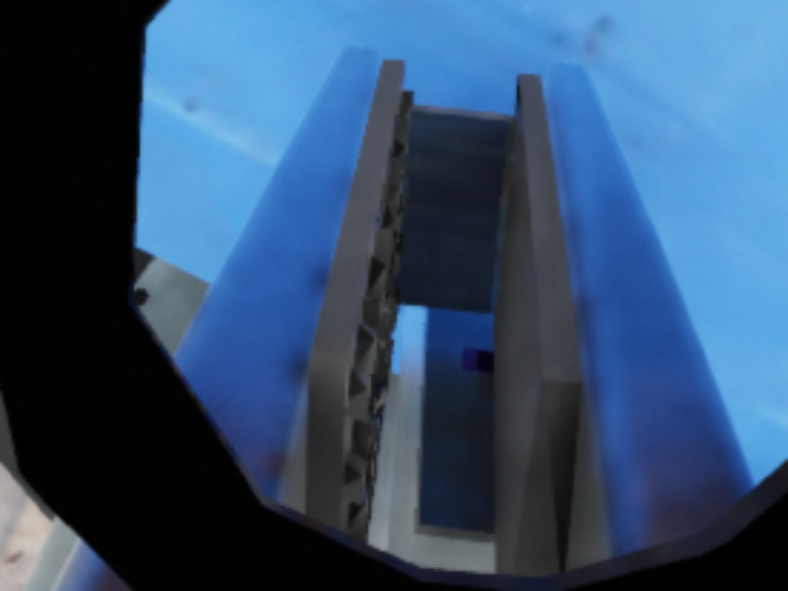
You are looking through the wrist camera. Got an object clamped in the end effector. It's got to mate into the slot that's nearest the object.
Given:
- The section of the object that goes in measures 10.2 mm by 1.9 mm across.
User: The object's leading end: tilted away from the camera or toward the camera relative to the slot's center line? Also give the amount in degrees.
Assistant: Away, 1 deg
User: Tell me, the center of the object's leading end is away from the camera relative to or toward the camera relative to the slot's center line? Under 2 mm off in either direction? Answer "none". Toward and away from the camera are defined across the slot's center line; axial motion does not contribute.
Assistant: Away
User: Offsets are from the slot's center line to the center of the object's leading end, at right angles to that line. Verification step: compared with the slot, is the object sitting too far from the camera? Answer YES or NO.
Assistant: YES
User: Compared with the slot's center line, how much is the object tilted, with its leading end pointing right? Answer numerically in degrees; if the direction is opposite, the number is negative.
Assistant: +4
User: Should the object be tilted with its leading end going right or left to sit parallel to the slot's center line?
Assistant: Left
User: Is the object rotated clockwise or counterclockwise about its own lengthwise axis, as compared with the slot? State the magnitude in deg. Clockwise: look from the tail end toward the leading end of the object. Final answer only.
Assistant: Clockwise, 3 deg
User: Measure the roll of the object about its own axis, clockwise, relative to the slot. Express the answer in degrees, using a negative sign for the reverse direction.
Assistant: +3
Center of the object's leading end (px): (443, 309)
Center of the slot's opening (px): (536, 368)
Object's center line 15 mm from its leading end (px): (457, 163)
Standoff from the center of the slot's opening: 2.1 mm
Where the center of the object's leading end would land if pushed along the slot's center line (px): (439, 328)
